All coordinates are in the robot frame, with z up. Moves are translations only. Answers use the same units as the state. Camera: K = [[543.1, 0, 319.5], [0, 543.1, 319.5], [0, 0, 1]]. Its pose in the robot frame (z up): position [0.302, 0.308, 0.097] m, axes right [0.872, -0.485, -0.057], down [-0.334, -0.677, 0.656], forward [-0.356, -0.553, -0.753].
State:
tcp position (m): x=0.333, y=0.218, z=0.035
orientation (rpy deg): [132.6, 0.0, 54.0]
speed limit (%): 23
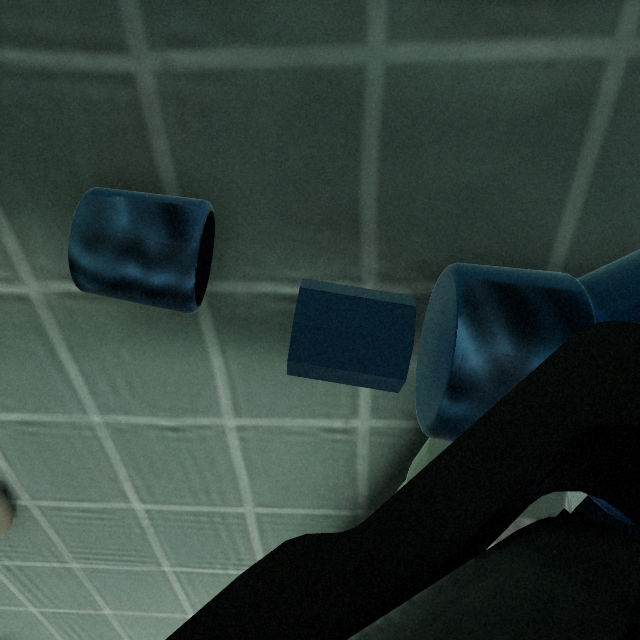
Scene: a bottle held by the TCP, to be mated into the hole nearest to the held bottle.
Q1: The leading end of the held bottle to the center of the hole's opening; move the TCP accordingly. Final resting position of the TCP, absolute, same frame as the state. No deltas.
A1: x=0.320, y=0.228, z=0.022
